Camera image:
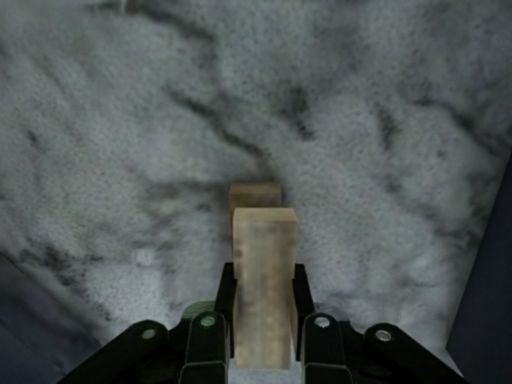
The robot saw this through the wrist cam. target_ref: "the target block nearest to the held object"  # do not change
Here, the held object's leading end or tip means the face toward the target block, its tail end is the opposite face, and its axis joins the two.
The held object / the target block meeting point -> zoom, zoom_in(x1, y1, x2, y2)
zoom_in(90, 120, 350, 380)
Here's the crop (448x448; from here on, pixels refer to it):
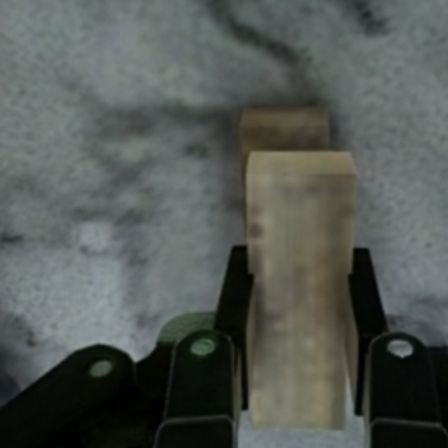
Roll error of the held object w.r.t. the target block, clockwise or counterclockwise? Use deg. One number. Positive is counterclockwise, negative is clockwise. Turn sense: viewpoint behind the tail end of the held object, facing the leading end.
-1
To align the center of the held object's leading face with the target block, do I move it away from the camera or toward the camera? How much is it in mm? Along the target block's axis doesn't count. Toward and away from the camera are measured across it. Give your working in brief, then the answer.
Leading end at (299, 279), target block at (286, 240)
Gap along the axis ≈ 19.6 mm
Pushed straight on, it lands at (298, 238)
Its miss has a component of 1.6 px toward the camera
Scale that way ≈ 2.78 px/mm
Offset = 1.6 / 2.78 = 0.6 mm
Answer: Away, 0.6 mm
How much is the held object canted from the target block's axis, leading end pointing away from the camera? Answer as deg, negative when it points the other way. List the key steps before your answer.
Leading end at (299, 279)
10 mm back along its center line: (299, 301)
If it were straight, that would be at (299, 304)
The difference has a component of 2.1 px toward the camera
At about 3.13 px/mm, that's 2.1 / 3.13 = 0.7 mm
Its tail end leans asin(0.7 / 10) = 4° that way, so its leading end points away from the camera
Answer: 4
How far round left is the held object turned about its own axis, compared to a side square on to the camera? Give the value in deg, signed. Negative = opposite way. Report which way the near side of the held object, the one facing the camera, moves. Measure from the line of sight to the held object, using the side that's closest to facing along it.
-1
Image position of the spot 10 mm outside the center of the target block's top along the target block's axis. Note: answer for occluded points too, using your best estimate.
(286, 259)
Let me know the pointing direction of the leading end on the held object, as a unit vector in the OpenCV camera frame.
[0.01, -0.32, 0.95]
